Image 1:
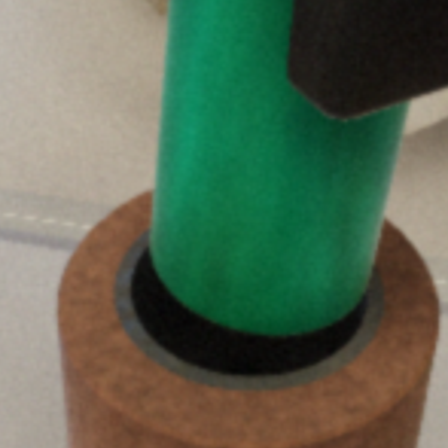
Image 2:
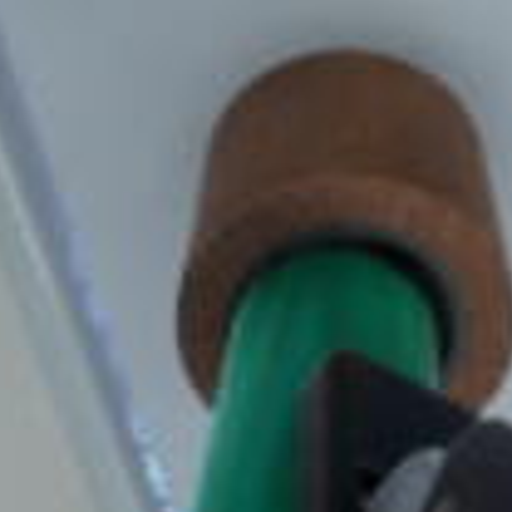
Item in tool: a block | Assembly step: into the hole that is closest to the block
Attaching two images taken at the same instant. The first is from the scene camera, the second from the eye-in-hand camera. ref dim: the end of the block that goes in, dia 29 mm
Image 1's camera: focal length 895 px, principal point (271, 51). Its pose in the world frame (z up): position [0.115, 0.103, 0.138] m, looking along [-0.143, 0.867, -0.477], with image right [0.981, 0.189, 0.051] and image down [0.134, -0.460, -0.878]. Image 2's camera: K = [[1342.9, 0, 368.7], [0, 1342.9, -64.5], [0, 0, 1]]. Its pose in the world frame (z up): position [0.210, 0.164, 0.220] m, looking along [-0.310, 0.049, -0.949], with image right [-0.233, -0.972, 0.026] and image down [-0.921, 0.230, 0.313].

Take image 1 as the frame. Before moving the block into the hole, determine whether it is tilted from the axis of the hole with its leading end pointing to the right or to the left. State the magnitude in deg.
left, 5°
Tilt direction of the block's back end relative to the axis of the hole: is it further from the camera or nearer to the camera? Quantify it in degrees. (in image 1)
further, 1°
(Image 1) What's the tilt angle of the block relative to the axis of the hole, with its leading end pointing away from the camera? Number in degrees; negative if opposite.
-1
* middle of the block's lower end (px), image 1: (259, 256)
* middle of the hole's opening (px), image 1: (250, 282)
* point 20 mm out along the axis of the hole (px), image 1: (256, 155)
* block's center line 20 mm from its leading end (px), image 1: (282, 126)
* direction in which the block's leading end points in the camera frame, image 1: [-0.14, 0.88, 0.46]
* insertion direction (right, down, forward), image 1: [-0.05, 0.88, 0.48]
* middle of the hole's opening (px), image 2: (348, 330)
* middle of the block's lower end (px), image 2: (333, 341)
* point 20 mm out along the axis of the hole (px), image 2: (349, 423)
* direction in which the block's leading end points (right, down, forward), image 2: [0.03, -0.24, 0.97]
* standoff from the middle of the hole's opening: 0.003 m
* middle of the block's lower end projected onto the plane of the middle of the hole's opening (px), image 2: (333, 329)
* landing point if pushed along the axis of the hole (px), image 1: (258, 273)
